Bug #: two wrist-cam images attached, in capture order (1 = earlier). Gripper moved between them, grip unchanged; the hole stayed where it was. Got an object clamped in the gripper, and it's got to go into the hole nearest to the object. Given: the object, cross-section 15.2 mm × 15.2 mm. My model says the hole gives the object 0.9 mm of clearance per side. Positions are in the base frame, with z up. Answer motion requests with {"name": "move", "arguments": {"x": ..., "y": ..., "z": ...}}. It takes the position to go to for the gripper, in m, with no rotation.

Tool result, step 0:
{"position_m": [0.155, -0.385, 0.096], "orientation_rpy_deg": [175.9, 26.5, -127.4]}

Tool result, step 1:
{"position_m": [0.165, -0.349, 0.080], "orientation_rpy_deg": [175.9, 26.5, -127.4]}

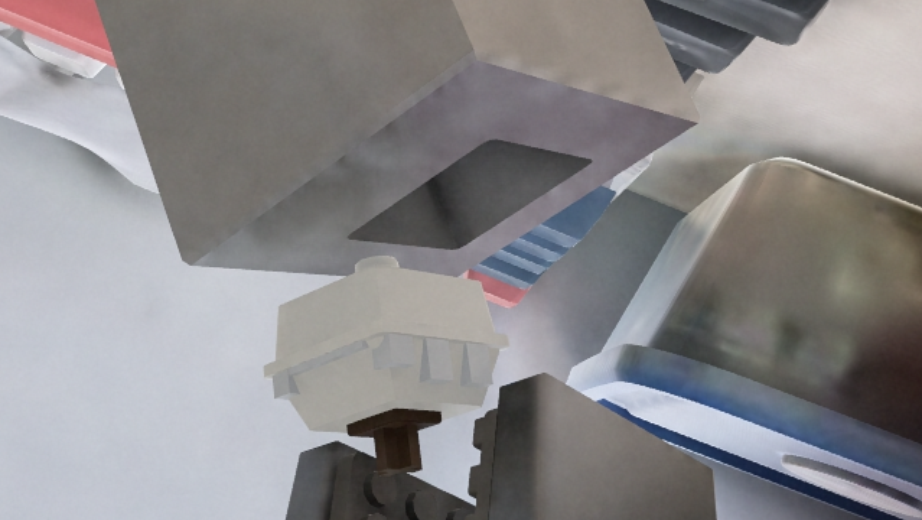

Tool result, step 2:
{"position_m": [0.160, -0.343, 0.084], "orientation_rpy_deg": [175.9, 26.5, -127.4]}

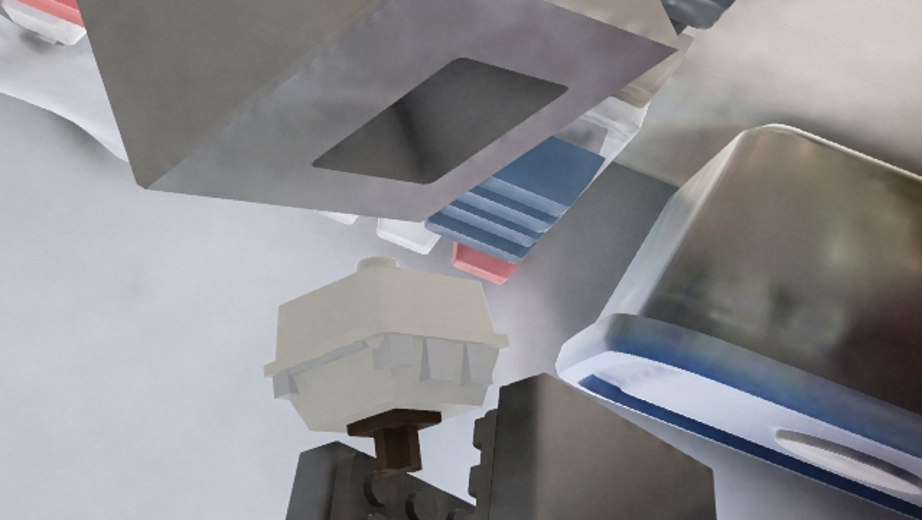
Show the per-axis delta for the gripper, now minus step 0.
[0.005, 0.042, -0.012]
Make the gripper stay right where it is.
{"name": "move", "arguments": {"x": 0.160, "y": -0.343, "z": 0.084}}
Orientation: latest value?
[175.9, 26.5, -127.4]
